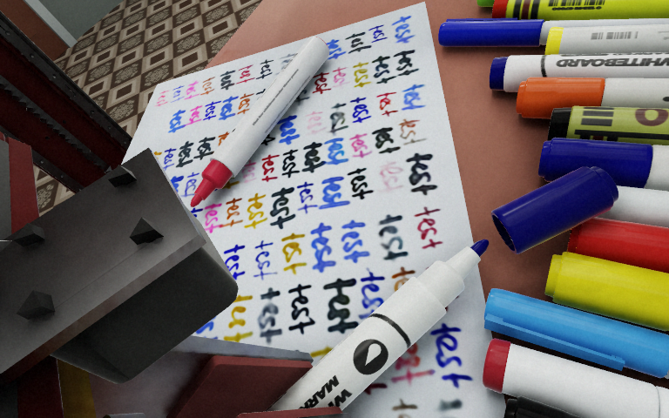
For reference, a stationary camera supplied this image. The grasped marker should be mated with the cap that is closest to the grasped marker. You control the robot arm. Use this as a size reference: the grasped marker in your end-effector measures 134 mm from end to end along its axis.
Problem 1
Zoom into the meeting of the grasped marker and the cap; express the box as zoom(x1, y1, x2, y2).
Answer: zoom(390, 140, 540, 290)
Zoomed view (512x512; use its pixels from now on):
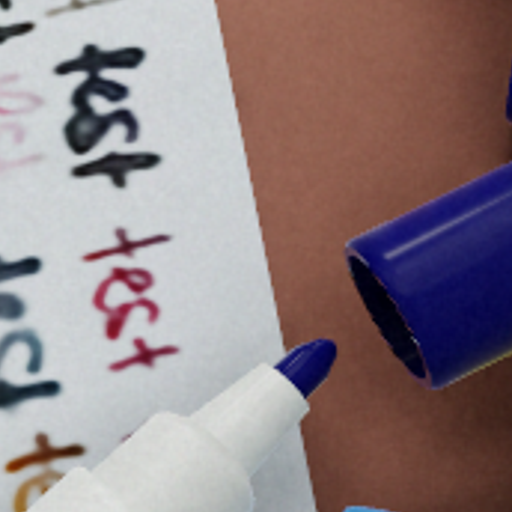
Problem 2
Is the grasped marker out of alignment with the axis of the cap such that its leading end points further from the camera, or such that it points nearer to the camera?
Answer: Further
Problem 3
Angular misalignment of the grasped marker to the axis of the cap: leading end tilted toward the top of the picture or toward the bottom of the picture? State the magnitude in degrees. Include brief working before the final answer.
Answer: Leading end at [334, 340]
20 mm back along its center line: [186, 478]
If it were straight, that would be at [149, 430]
The difference has a component of 57.9 px toward the bottom of the picture
At about 10.44 px/mm, that's 57.9 / 10.44 = 5.5 mm
Its tail end leans asin(5.5 / 20) = 16° that way, so its leading end points toward the top of the picture
Final answer: Up, 16°
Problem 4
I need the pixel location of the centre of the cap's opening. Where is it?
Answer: [386, 317]
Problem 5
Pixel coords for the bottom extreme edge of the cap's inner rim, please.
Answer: [423, 379]
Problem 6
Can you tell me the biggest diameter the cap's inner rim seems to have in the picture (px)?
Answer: 144 px
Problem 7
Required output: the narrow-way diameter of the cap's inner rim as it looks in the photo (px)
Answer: 25 px
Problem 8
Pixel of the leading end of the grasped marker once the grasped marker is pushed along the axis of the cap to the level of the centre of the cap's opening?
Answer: [385, 316]
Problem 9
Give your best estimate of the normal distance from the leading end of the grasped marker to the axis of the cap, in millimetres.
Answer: 0.1 mm
